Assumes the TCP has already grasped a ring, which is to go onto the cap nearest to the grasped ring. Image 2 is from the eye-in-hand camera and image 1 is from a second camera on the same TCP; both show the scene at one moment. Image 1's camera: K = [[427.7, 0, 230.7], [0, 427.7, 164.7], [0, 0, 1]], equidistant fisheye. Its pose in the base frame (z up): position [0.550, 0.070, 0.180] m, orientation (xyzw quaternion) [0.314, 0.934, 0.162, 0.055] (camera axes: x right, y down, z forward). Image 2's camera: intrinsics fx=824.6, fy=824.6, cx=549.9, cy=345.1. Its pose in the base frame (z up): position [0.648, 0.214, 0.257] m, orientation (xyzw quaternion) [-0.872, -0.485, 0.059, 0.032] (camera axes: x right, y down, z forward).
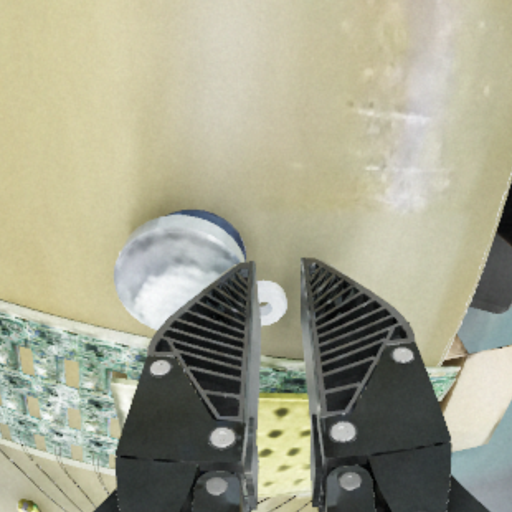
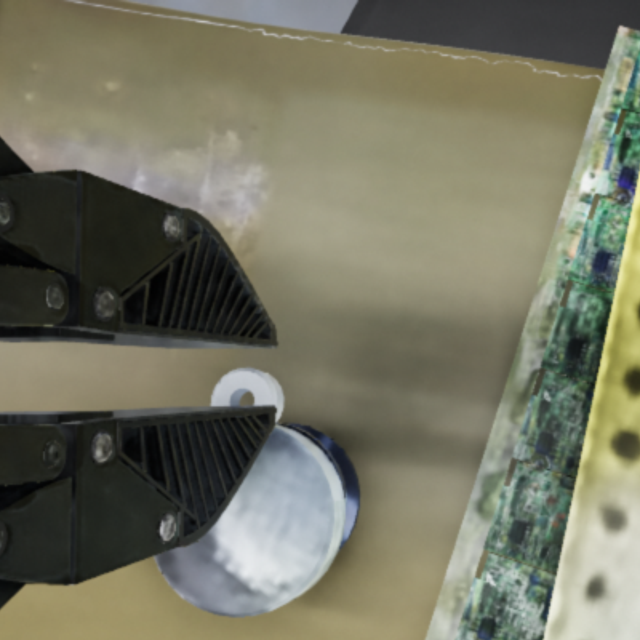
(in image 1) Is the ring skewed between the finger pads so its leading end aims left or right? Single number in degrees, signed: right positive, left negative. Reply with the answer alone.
-7

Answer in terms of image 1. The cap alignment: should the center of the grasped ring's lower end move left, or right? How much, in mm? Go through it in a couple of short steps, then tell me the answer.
Leading end at (261, 300), cap at (179, 287)
Gap along the axis ≈ 4.7 mm
Pushed straight on, it lands at (260, 291)
Its miss has a component of 81.7 px right
Scale that way ≈ 2.95 px/mm
Offset = 81.7 / 2.95 = 27.7 mm
Answer: Left, 27.7 mm

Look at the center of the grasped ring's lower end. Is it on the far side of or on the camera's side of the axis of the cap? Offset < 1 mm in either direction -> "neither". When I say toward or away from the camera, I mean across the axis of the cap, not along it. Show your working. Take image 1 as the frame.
Image 1: leading end at (261, 300), cap at (179, 287)
Image 2: leading end at (251, 403), cap at (238, 518)
Let g be the gap along the axis, d the offset away from image 1's camera, and s the offset to the right in image 1
s ≈ 27.7 mm
In image 1 it looks -0.5 mm out along the axis: 0.6 g + 0.79 d - 0.13 s = -0.5
In image 2 it looks -6.9 mm out along the axis: 0.42 g - 0.85 d - 0.31 s = -6.9
Solving: g = 4.7 mm, d = 0.3 mm
Answer: neither

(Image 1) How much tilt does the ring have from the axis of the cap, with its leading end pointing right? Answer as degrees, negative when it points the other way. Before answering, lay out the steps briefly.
Leading end at (261, 300)
10 mm back along its center line: (265, 318)
If it were straight, that would be at (263, 319)
The difference has a component of 1.8 px right
At about 3.19 px/mm, that's 1.8 / 3.19 = 0.6 mm
Its rear end leans asin(0.6 / 10) = 3° that way, so its leading end points left
Answer: -3
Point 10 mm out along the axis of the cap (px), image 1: (176, 305)
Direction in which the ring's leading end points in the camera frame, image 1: [-0.06, -0.33, 0.94]
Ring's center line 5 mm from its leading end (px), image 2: (241, 400)
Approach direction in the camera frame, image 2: [0.07, 0.11, 0.99]
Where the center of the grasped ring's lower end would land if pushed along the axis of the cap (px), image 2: (259, 404)

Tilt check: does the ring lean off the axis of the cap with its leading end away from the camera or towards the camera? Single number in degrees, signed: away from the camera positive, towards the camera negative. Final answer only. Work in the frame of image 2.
0
